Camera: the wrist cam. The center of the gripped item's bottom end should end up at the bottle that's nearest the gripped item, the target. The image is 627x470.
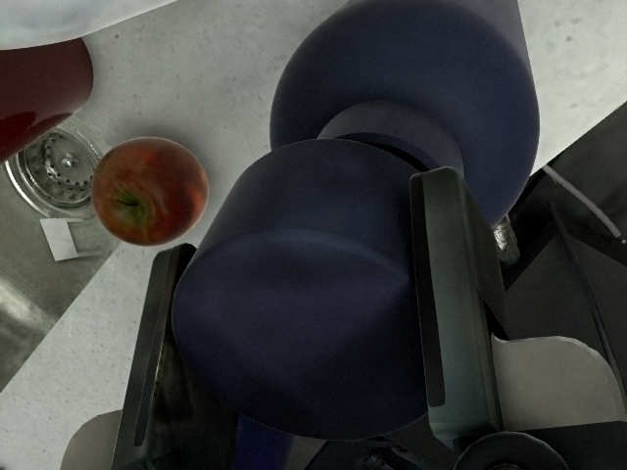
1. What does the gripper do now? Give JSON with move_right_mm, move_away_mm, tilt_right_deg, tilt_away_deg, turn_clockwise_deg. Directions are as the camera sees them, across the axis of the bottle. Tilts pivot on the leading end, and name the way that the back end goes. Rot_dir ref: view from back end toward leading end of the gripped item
{"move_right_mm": 3.9, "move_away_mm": 2.8, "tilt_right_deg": -5, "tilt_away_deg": -4, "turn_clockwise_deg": 0}
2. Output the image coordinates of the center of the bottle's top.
[369, 215]
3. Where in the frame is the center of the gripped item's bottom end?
[337, 242]
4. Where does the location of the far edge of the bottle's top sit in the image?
[342, 281]
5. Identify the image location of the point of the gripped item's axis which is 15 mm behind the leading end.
[322, 296]
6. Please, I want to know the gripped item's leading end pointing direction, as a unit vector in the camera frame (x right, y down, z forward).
[0.19, -0.58, 0.80]
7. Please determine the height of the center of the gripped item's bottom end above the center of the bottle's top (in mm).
18.4 mm
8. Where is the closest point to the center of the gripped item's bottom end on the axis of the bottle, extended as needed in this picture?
[352, 261]
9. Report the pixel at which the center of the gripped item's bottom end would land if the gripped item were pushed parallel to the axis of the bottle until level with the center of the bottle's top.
[356, 197]
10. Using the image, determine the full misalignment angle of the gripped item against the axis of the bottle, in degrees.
7°
